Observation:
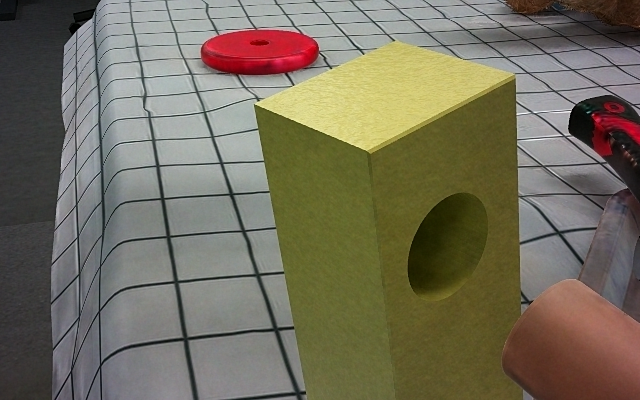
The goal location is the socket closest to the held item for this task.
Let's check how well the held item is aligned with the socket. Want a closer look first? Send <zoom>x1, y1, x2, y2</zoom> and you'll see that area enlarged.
<zoom>350, 110, 640, 400</zoom>
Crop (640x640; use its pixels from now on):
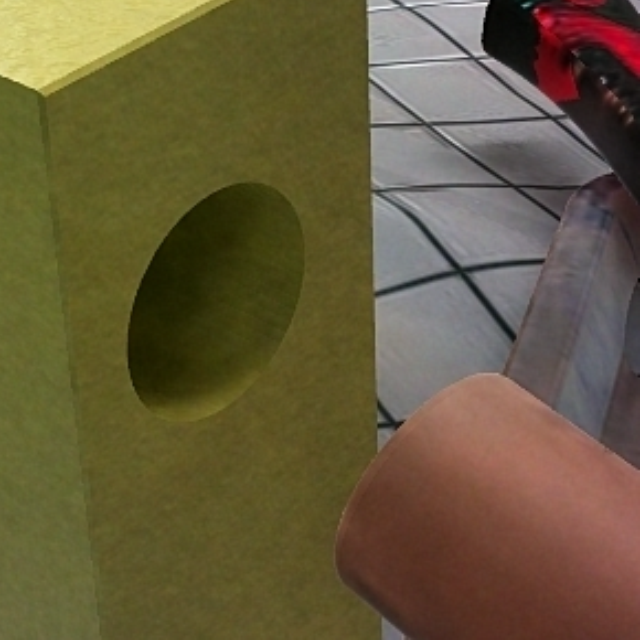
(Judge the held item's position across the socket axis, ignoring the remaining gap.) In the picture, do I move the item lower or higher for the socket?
Move it higher in the picture.
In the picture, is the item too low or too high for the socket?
It's too low in the picture.
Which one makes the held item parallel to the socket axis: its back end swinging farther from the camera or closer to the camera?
closer
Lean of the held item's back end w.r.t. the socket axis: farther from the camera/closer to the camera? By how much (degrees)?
farther, 8°
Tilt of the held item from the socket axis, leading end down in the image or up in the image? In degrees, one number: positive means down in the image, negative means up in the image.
-10
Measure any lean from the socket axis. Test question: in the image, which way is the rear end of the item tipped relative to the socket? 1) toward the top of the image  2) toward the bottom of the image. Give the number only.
2
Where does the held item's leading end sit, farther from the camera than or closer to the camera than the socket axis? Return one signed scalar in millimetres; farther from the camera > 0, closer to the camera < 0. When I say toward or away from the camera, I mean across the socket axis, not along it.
+5.5
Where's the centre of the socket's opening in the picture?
(218, 303)
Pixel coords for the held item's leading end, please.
(418, 476)
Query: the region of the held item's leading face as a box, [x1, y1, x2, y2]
[327, 367, 506, 581]
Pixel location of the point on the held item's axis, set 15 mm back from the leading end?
(533, 564)
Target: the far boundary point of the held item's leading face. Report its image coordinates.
(463, 493)
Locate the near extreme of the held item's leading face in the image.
(368, 457)
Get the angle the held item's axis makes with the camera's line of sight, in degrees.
69°
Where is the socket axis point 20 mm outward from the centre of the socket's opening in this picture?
(357, 370)
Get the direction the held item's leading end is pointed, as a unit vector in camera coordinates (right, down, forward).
[-0.62, -0.51, 0.59]
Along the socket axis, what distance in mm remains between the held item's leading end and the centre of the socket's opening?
28.9 mm
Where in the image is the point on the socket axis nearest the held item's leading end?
(424, 402)
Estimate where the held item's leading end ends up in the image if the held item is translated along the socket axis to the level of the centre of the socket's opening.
(216, 372)
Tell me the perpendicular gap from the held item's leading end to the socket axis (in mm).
9.0 mm
